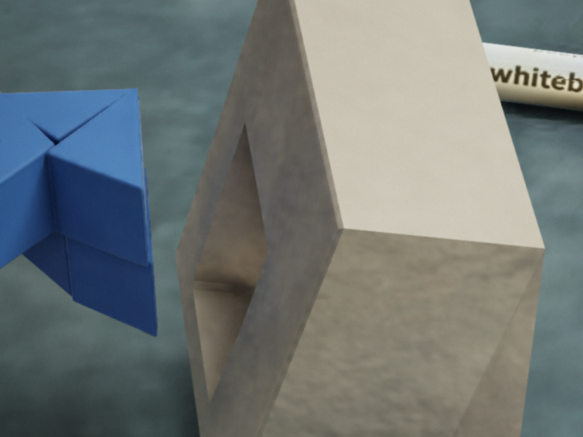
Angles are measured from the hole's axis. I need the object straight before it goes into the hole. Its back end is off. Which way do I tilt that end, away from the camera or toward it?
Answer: Toward the camera.
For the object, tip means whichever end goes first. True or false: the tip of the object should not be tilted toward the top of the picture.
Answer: True
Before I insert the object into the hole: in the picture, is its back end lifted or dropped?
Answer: Dropped
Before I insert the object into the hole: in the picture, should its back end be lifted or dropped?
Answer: Lifted
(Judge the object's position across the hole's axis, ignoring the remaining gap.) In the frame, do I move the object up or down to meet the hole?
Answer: down
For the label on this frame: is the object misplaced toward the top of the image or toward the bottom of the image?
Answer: Top
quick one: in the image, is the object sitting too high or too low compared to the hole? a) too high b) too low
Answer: a
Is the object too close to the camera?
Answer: No.
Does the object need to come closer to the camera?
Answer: Yes.
